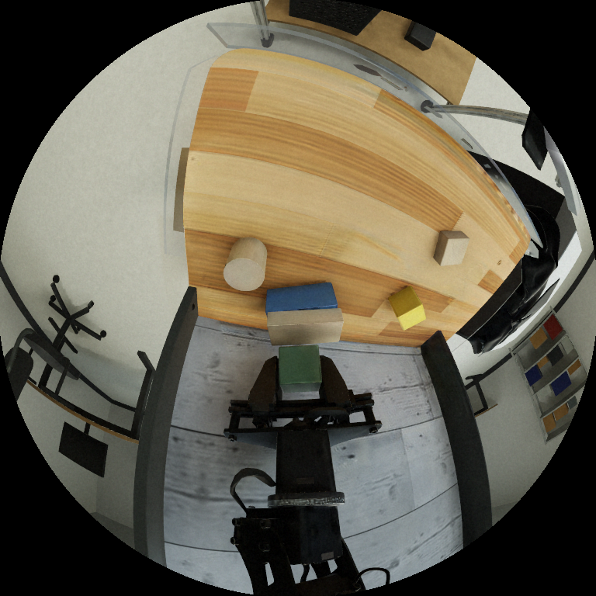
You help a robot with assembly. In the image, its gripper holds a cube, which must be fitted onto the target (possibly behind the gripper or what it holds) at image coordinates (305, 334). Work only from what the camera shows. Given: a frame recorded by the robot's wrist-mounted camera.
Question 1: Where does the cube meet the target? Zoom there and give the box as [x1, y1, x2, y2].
[220, 270, 370, 420]
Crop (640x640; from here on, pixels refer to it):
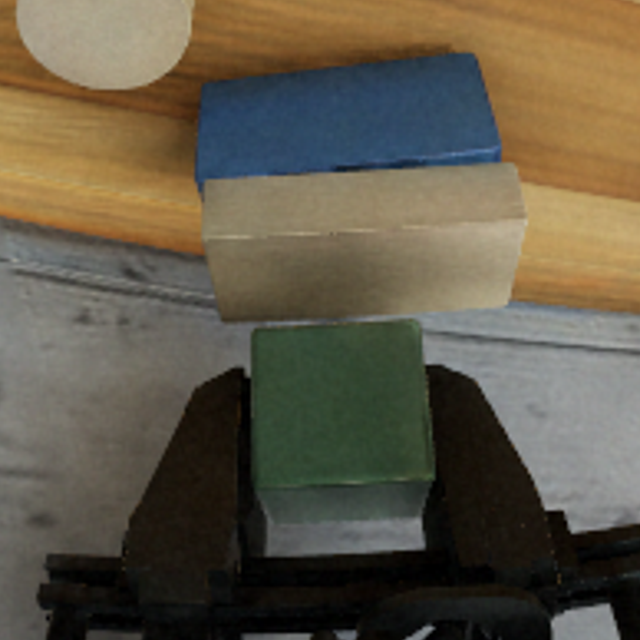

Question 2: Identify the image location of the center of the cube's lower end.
[337, 353]

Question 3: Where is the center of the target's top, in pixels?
[366, 277]

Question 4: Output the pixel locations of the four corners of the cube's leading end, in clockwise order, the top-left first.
[249, 324], [420, 314], [412, 377], [265, 385]

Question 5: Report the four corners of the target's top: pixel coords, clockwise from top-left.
[199, 239], [529, 219], [509, 307], [219, 325]

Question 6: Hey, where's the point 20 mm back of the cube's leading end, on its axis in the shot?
[342, 452]

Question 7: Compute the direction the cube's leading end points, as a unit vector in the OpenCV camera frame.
[-0.05, -0.78, 0.63]

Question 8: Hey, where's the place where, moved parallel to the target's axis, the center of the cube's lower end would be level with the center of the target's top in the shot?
[333, 299]

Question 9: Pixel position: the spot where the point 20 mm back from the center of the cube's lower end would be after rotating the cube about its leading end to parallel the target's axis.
[343, 448]

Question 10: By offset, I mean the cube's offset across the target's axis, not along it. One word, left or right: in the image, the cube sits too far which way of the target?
left

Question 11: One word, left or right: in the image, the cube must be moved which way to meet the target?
right

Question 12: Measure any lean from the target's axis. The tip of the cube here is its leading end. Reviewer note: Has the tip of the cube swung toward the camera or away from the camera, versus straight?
The tip has swung 6° toward the camera.

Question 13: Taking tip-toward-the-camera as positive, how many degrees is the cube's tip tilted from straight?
6 degrees

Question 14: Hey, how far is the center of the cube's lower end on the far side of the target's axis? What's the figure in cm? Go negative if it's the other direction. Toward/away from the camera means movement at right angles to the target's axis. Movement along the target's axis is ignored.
0.69

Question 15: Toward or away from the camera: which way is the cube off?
Away from the camera

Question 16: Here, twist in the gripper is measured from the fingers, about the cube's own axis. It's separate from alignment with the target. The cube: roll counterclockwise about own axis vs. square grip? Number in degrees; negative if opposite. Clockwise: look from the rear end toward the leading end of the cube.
0

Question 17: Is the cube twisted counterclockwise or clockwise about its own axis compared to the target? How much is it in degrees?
0 degrees
